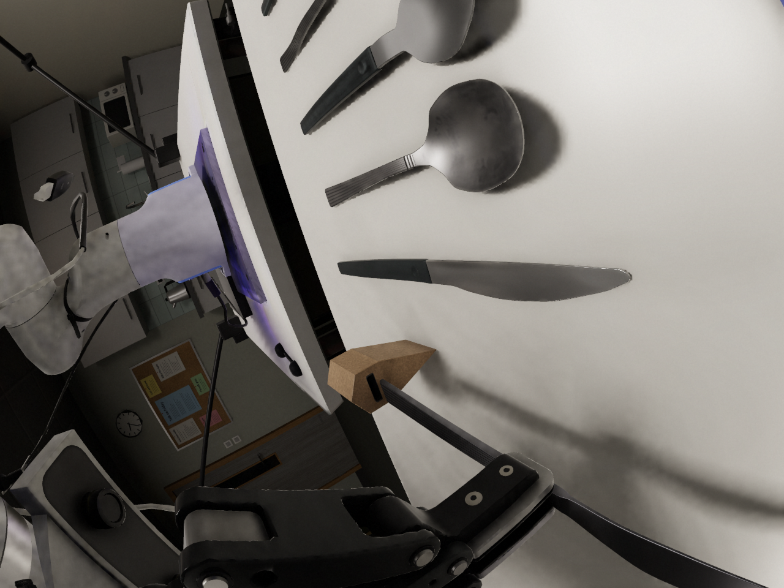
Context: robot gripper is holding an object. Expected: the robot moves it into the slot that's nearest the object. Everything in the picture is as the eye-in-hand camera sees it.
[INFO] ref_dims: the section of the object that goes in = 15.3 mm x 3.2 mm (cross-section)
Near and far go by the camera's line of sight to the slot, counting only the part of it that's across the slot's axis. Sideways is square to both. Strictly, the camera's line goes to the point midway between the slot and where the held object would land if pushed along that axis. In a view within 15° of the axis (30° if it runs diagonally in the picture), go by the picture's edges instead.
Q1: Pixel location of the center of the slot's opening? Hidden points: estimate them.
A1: (374, 388)
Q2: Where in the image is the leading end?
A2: (384, 390)
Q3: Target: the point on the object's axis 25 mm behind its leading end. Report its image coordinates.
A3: (409, 406)
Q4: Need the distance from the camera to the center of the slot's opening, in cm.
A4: 20.9 cm
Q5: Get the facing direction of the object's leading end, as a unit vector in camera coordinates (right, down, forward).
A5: [-0.51, -0.13, 0.85]
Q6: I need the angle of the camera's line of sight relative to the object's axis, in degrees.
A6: 37
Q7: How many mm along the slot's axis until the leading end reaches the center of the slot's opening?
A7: 4 mm
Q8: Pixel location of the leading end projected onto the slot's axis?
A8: (377, 390)
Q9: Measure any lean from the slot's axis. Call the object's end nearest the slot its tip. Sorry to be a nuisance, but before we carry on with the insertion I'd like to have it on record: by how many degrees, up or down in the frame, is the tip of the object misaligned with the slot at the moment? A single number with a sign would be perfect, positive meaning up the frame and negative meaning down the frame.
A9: +3°
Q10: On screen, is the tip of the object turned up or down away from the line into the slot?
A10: up
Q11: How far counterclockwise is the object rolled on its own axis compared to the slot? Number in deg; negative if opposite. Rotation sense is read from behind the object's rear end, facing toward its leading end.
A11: 2
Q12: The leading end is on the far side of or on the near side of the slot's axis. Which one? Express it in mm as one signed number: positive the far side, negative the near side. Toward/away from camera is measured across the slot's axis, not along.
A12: 4
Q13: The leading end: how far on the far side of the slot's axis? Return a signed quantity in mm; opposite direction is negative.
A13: 4
